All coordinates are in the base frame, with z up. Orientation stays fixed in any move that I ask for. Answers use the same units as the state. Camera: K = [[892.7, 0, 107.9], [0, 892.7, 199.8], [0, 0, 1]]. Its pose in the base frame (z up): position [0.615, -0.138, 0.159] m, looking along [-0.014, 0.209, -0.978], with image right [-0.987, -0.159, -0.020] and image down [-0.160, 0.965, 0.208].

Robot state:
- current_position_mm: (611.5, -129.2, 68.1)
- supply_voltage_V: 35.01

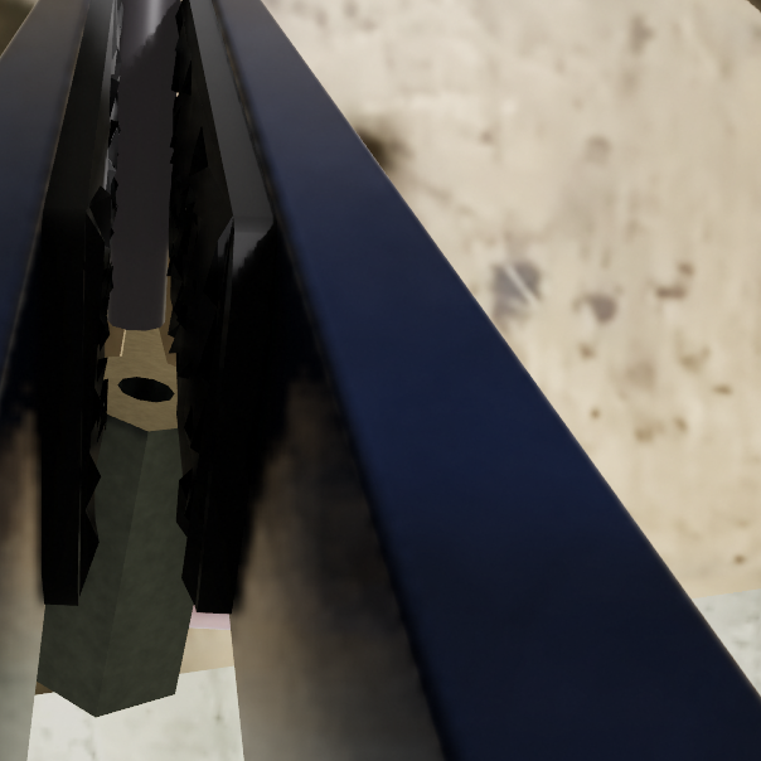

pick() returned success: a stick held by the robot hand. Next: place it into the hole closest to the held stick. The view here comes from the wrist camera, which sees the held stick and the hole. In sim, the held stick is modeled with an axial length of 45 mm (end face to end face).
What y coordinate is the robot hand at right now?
-129.2
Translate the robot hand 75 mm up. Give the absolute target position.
(611.5, -129.2, 143.1)
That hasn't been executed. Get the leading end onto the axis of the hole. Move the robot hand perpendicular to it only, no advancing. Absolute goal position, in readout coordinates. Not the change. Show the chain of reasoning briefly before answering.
Now at (611.5, -129.2, 68.1)
Move by (-3.0, 0.0, -7.6)
x: 611.5 - 3.0 = 608.5
y: -129.2 + 0.0 = -129.2
z: 68.1 - 7.6 = 60.5
Answer: (608.5, -129.2, 60.5)
